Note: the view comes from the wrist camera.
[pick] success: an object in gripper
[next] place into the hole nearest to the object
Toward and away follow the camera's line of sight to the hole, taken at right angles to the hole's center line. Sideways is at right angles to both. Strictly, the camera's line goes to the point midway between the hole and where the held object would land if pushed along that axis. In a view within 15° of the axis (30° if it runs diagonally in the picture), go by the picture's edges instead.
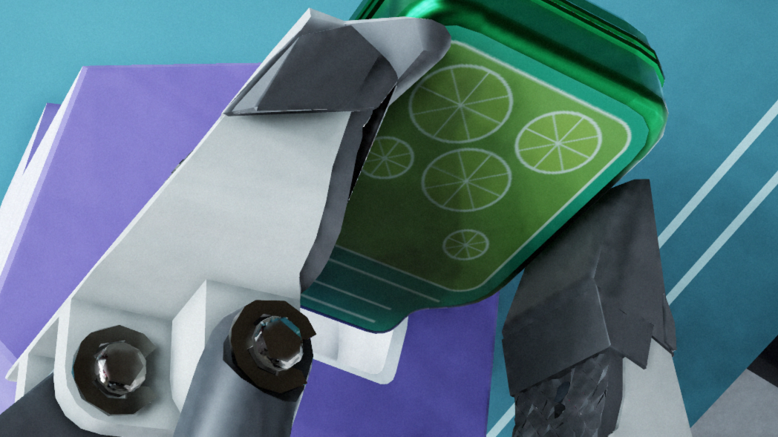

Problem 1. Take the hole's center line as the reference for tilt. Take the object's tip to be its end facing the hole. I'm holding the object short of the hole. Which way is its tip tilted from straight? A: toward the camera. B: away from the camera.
A

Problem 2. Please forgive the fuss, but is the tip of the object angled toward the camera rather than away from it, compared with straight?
Yes

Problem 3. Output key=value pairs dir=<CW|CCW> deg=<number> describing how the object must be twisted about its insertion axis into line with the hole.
dir=CW deg=2

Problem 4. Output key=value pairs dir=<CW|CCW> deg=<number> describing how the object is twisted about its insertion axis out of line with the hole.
dir=CCW deg=2

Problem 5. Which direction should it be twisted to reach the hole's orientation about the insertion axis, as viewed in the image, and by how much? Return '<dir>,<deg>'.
clockwise,2

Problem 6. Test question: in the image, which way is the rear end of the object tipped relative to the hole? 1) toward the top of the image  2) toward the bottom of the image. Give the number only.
1

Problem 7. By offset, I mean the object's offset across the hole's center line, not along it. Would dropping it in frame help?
No

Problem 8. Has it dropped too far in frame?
Yes

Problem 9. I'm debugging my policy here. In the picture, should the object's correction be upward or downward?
Upward
